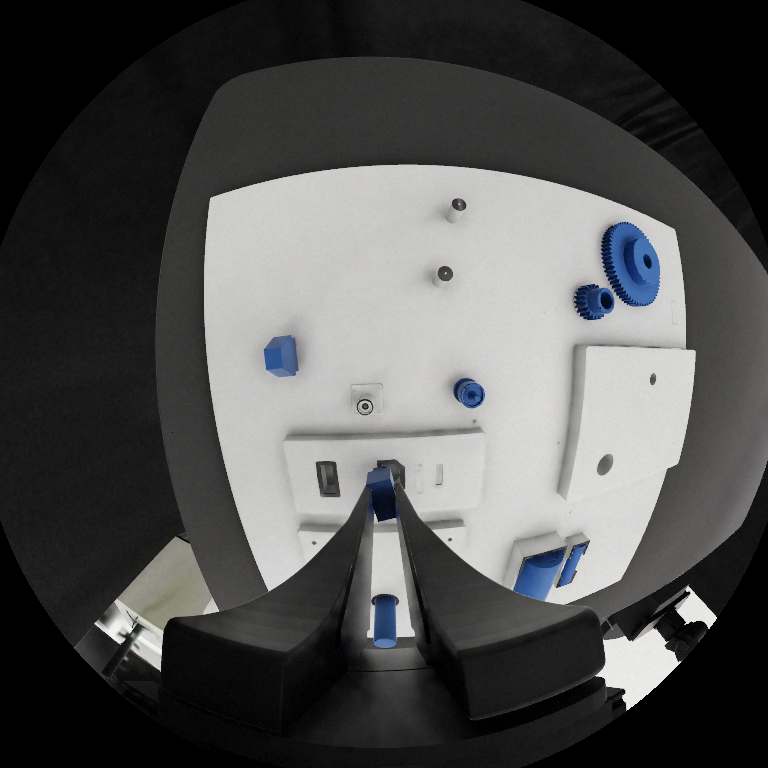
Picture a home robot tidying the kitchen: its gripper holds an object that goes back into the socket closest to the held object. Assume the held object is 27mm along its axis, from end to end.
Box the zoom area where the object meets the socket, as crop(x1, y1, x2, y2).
crop(340, 440, 440, 540)
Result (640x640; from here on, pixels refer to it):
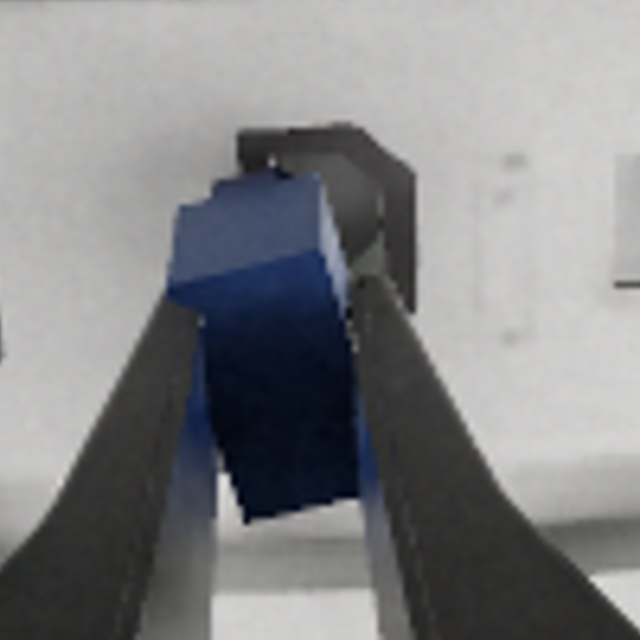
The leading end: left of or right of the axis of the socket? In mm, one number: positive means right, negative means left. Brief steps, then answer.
Leading end at (280, 255), socket at (329, 246)
Gap along the axis ≈ 2.0 mm
Pushed straight in, it lands at (281, 245)
Its miss has a component of 48.6 px left
Scale that way ≈ 11.22 px/mm
Offset = 48.6 / 11.22 = 4.3 mm
=> -4.3
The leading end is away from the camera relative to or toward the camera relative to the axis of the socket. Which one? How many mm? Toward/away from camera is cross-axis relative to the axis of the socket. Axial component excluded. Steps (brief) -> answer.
Leading end at (280, 255), socket at (329, 246)
Gap along the axis ≈ 2.0 mm
Pushed straight in, it lands at (281, 245)
Its miss has a component of 1.2 px toward the camera
Scale that way ≈ 9.65 px/mm
Offset = 1.2 / 9.65 = 0.1 mm
=> 0.1 mm toward
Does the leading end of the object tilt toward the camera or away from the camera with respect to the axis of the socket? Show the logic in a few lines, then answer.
Leading end at (280, 255)
20 mm back along its center line: (282, 351)
If it were straight, that would be at (278, 377)
The difference has a component of 24.3 px toward the camera
At about 10.54 px/mm, that's 24.3 / 10.54 = 2.3 mm
Its tail end leans asin(2.3 / 20) = 7° that way, so its leading end points away from the camera
=> away
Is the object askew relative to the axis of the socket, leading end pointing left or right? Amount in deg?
1 deg left
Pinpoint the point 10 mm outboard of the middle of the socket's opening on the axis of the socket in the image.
(331, 302)
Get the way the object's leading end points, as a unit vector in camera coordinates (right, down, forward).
[-0.01, -0.05, 1.00]
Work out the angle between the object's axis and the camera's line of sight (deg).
22
